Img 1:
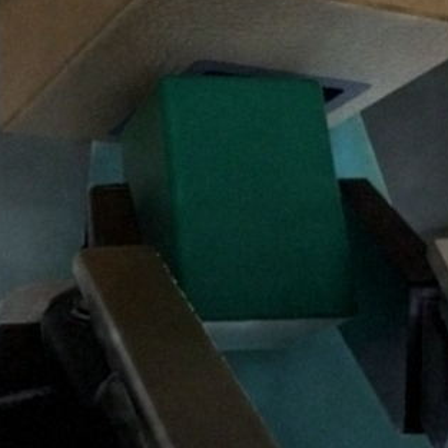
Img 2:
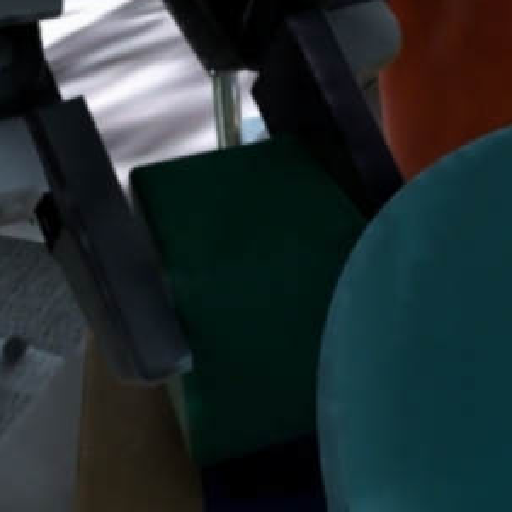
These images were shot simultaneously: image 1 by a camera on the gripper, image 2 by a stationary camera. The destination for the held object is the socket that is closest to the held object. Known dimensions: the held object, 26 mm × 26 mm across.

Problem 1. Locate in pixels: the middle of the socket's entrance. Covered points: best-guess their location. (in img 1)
(235, 110)
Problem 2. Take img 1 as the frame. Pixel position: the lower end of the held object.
(215, 106)
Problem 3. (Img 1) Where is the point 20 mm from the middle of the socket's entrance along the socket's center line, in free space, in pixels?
(249, 226)
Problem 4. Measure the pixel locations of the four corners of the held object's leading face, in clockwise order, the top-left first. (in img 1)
(159, 71), (323, 76), (262, 136), (117, 133)
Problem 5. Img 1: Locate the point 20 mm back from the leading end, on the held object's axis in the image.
(230, 228)
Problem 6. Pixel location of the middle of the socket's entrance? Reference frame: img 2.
(304, 412)
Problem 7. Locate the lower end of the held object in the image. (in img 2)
(250, 380)
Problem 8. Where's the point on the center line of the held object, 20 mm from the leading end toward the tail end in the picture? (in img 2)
(245, 285)
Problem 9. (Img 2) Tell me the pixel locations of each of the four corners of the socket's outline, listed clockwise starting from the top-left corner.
(211, 359), (366, 339), (416, 476), (227, 502)
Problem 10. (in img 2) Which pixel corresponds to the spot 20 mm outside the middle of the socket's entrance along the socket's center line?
(303, 317)
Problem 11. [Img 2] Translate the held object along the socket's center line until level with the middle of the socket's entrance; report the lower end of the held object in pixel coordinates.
(251, 390)
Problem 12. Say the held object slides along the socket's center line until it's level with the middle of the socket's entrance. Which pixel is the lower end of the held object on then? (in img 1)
(214, 92)
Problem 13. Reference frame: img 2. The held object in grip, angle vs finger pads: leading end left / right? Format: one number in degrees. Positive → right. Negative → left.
-2
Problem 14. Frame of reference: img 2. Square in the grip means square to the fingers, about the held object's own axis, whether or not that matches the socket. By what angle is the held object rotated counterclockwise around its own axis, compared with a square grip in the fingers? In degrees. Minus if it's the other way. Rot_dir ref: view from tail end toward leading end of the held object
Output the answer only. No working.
-10
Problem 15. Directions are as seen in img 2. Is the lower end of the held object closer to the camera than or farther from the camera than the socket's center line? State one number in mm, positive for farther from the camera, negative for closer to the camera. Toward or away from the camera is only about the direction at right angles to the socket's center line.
4.6
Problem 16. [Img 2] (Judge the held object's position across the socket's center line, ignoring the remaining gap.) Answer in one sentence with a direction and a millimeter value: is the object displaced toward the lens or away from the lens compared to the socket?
It is displaced 4.6 mm away from the lens.
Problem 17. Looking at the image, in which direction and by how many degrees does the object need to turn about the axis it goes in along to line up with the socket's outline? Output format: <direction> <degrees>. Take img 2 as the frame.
clockwise 12
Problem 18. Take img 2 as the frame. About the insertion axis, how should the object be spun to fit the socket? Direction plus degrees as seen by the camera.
CW 12°
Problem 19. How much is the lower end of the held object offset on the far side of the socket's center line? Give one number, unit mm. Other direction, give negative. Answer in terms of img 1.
-8.8
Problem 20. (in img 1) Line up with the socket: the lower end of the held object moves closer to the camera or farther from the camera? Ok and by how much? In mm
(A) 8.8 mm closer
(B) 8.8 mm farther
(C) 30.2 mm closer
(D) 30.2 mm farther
B
